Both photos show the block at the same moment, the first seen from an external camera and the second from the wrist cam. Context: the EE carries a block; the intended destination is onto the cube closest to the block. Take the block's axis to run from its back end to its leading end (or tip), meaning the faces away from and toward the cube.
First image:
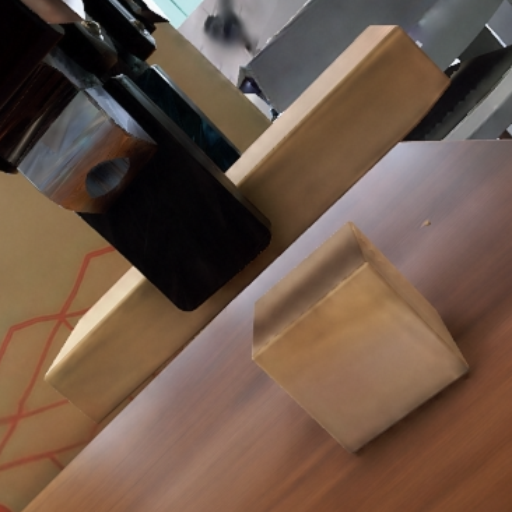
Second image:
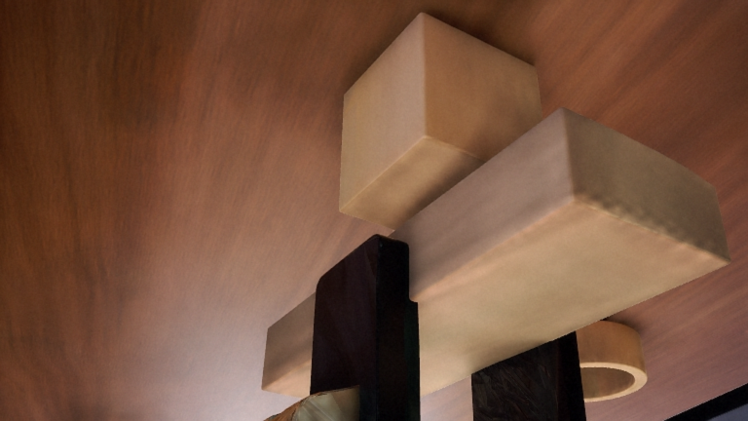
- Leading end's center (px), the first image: (257, 254)
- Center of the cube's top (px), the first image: (302, 284)
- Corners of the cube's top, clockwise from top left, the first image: (252, 302), (350, 217), (368, 261), (248, 360)
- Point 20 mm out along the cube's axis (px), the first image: (233, 216)
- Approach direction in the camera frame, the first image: [0.72, 0.68, 0.16]
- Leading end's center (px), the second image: (447, 262)
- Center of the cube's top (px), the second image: (442, 201)
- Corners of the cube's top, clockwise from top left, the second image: (334, 212), (424, 135), (556, 188), (456, 253)
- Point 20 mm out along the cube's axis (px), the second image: (445, 300)
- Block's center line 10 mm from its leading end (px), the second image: (449, 314)
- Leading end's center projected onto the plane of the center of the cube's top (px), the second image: (445, 208)
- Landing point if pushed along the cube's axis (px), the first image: (296, 293)

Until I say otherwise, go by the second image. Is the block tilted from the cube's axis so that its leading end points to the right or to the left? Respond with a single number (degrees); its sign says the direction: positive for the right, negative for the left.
1

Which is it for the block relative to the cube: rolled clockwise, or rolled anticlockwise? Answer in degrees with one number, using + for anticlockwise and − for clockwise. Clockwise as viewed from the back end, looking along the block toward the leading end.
1

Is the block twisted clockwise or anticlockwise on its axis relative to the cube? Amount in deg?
Anticlockwise, 1°

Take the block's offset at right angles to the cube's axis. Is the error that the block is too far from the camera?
Yes

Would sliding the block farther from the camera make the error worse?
Yes

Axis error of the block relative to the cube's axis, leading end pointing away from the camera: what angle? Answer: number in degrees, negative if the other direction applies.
-1
